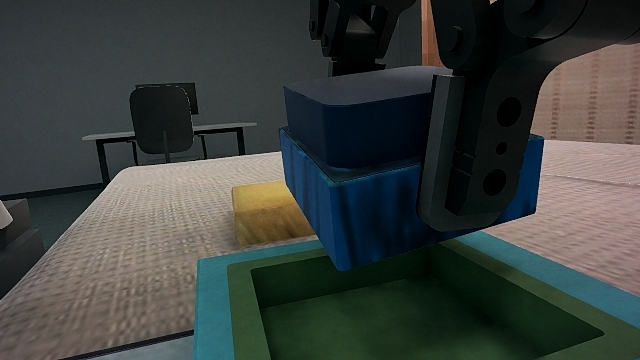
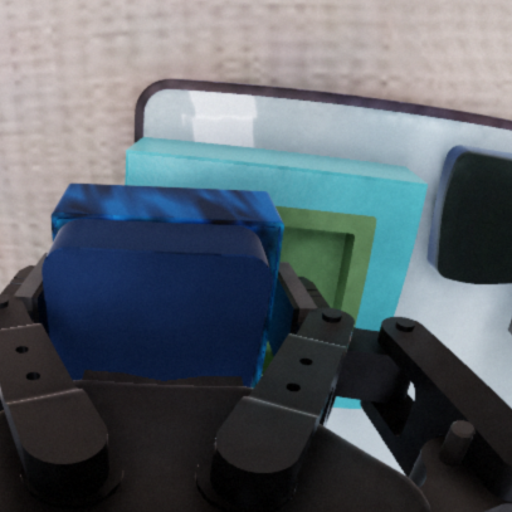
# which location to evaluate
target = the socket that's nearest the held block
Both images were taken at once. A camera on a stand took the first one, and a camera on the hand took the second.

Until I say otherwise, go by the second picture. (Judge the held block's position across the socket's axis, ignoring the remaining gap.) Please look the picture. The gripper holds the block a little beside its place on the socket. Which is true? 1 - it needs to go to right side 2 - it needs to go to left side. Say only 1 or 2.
1
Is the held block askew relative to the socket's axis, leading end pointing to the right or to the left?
Left
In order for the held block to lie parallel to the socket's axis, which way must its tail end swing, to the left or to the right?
Left
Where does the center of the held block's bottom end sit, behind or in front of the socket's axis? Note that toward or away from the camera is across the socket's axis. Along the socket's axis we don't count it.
In front
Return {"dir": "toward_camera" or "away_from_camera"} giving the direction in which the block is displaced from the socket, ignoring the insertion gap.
{"dir": "toward_camera"}
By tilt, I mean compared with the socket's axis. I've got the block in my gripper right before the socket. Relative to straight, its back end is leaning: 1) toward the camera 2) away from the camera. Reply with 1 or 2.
2
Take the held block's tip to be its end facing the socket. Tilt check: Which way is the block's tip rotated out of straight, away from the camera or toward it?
The tip is rotated 4° toward the camera.
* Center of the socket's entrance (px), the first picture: [388, 297]
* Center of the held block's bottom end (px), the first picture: [392, 198]
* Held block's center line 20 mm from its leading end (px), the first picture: [390, 144]
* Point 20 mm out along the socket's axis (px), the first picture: [385, 225]
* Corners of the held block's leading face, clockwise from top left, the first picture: [281, 185], [421, 156], [544, 217], [338, 273]
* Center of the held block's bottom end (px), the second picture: [167, 273]
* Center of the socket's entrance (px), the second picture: [255, 305]
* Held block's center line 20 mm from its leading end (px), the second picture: [167, 307]
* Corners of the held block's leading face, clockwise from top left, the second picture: [68, 181], [276, 191], [249, 346], [76, 338]
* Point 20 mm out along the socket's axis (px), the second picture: [255, 333]
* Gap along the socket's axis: 17.7 mm
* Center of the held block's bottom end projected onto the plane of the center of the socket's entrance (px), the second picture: [176, 252]
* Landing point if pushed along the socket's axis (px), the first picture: [393, 246]
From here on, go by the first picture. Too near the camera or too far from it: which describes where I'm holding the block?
Too far from it.
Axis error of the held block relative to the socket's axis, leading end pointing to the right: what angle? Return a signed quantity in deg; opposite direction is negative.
0
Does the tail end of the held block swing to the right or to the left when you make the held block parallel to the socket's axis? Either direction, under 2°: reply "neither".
neither
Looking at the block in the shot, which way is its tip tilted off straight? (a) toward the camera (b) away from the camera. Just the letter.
b
